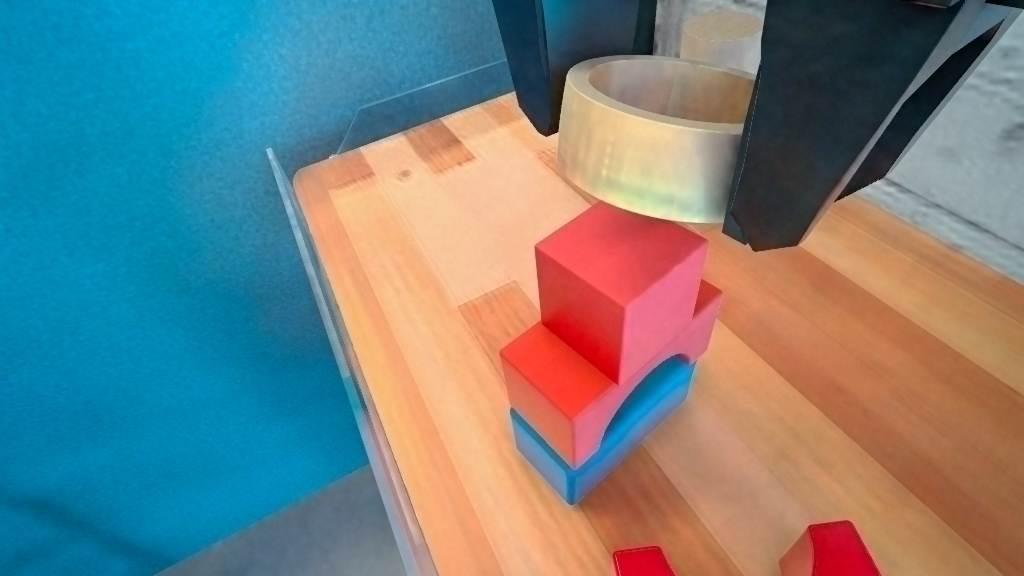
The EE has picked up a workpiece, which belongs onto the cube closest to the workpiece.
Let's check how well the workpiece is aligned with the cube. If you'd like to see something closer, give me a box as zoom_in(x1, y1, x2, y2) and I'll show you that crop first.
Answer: zoom_in(380, 20, 820, 460)
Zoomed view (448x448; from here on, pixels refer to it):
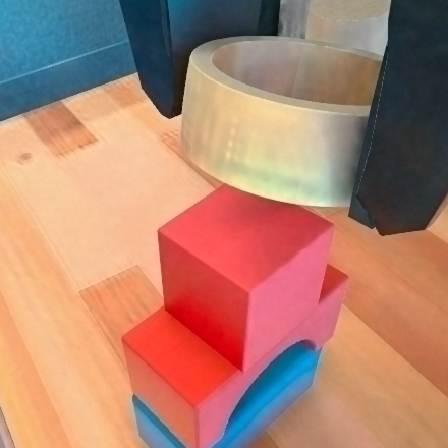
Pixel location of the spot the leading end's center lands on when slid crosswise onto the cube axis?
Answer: (247, 131)
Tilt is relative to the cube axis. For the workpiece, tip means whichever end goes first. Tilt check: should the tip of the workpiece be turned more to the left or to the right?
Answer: right
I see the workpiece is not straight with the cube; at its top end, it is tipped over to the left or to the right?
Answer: It is tipped to the right.
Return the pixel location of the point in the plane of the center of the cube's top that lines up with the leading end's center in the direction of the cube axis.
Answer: (278, 245)
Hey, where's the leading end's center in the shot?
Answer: (288, 150)
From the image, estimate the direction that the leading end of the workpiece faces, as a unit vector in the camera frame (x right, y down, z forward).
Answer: [-0.07, 0.78, 0.62]
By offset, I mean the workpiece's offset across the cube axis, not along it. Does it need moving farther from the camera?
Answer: Yes.
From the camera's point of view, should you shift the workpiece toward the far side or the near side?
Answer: The far side
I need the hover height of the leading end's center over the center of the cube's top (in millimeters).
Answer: 24.8 mm
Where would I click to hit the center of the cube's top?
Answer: (244, 225)
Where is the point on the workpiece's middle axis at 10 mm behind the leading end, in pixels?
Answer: (303, 96)
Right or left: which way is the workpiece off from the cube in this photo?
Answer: It's off to the right.
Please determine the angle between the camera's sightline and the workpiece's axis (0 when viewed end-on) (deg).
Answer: 67°
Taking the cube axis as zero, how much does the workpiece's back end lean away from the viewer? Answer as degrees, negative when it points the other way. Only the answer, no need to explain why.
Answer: 11
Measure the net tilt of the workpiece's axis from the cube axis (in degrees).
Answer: 14°
